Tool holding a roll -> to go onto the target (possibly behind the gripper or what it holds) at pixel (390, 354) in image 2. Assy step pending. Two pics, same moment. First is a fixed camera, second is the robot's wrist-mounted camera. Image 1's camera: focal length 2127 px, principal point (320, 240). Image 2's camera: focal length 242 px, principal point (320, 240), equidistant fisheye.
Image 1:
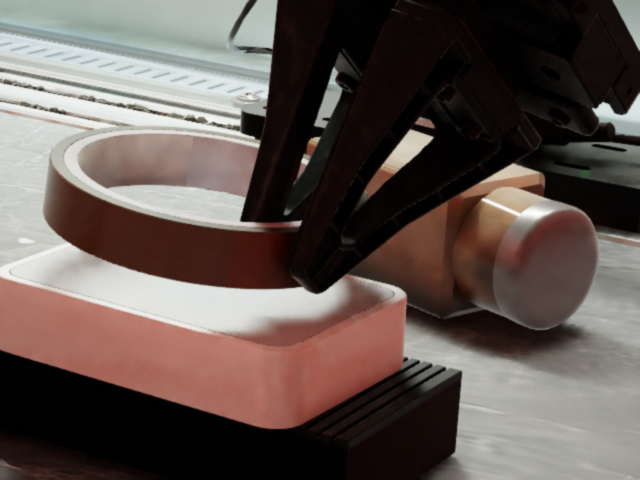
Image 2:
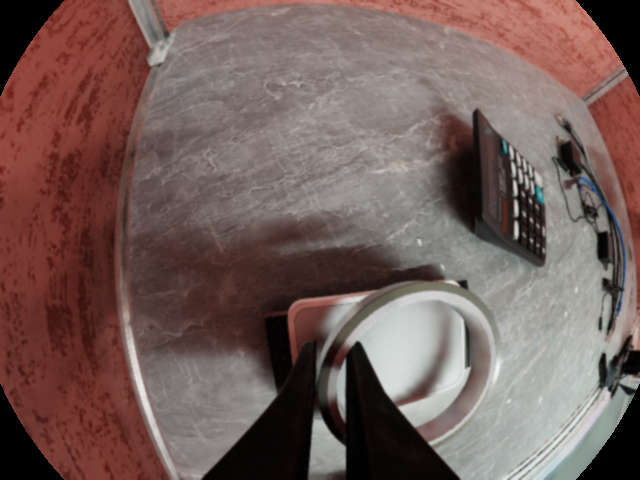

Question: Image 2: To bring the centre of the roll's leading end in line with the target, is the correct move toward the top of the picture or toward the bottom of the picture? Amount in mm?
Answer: up, 6.1 mm

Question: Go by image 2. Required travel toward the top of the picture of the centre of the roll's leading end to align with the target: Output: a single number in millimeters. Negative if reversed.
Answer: 6.1

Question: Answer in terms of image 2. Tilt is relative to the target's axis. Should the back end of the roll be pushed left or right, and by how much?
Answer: Right, 5.6°

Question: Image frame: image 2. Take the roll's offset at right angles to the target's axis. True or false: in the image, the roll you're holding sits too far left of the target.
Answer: False

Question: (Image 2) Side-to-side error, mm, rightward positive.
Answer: 5.9 mm

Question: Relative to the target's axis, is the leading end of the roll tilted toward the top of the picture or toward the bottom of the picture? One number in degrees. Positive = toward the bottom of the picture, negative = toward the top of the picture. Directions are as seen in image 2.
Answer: -2.2

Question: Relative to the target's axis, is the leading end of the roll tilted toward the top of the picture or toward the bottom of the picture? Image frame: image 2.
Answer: up

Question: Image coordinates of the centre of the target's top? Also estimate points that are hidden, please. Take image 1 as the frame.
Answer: (202, 281)

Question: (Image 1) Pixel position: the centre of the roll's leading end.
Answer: (202, 229)

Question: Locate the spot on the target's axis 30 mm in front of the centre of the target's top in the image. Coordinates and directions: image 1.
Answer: (207, 178)

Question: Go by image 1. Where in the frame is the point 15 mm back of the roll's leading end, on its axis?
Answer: (210, 179)

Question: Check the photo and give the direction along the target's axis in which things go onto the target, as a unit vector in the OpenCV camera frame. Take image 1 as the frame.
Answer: [-0.06, 0.95, 0.29]

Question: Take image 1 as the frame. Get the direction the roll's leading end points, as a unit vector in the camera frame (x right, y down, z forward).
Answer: [-0.16, 0.93, 0.32]

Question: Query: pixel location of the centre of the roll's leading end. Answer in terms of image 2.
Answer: (410, 370)

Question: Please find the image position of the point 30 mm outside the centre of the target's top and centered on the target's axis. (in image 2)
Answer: (416, 372)

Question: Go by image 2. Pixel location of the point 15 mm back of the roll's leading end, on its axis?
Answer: (421, 382)

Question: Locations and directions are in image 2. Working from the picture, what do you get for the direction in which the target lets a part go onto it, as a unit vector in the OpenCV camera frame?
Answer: [-0.10, 0.18, 0.98]

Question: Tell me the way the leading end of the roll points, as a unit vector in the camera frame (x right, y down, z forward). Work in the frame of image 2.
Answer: [0.00, 0.15, 0.99]

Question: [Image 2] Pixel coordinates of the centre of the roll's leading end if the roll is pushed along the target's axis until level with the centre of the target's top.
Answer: (400, 363)

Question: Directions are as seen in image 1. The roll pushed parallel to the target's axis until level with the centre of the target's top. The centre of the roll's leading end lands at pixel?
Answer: (200, 271)

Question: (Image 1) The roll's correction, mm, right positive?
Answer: 0.6 mm

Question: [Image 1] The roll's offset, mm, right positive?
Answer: -0.6 mm

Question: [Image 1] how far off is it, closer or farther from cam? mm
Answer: farther, 8.4 mm

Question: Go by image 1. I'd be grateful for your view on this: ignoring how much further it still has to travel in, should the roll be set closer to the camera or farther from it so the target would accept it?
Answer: closer
